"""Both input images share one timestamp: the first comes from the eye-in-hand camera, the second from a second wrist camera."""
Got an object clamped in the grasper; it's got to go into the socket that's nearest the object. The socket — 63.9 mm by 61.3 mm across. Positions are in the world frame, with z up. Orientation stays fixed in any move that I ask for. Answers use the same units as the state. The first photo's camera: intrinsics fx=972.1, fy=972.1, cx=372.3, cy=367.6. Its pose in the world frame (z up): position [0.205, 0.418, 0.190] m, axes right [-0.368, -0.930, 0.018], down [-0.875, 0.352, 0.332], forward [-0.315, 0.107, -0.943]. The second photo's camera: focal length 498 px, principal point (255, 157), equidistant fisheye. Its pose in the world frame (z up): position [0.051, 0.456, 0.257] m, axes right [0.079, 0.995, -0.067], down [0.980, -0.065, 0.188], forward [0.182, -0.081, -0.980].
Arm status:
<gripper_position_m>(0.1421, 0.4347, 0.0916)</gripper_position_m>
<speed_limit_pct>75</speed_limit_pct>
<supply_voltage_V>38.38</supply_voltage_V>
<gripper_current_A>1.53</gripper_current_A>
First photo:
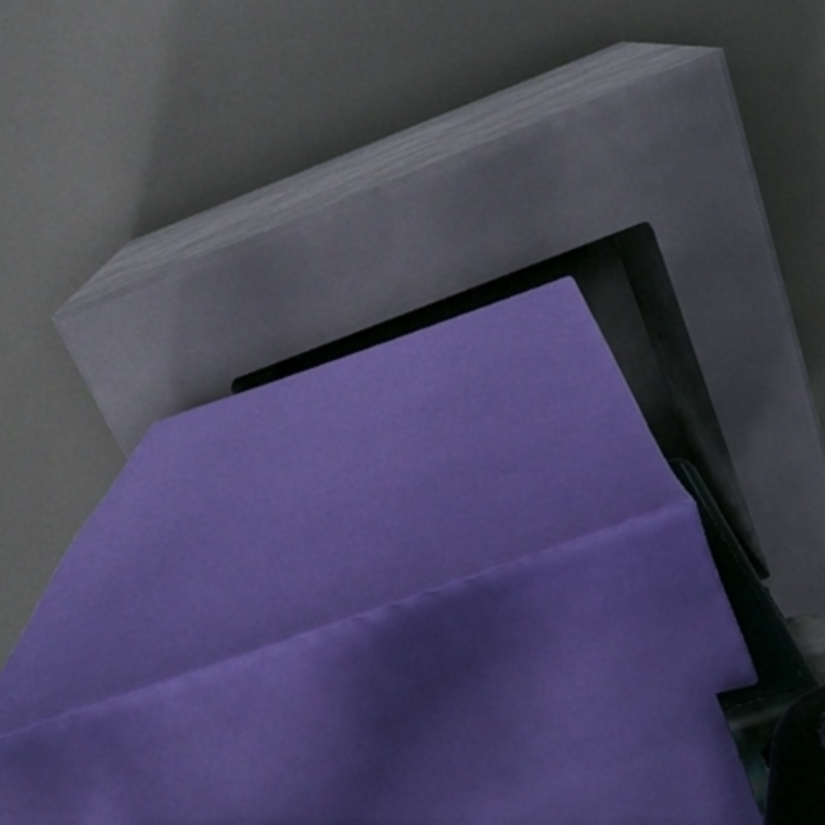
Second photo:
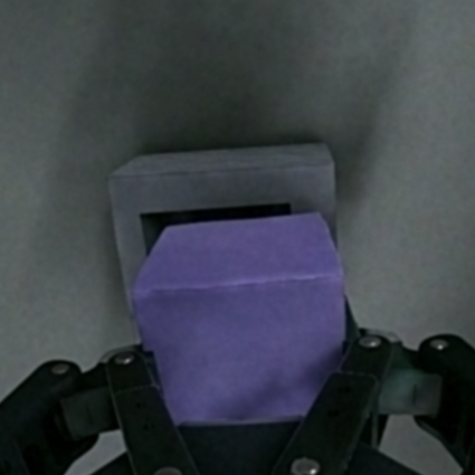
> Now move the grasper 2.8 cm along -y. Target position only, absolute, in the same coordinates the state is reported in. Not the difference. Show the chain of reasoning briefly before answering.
Now at (0.1421, 0.4347, 0.0916)
Move by (0.0000, -0.0280, 0.0000)
x: 0.1421 + 0.0000 = 0.1421
y: 0.4347 - 0.0280 = 0.4067
z: 0.0916 + 0.0000 = 0.0916
So: (0.1421, 0.4067, 0.0916)

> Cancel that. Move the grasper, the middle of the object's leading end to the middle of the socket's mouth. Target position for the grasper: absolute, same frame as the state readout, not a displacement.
(0.1414, 0.4227, 0.0839)
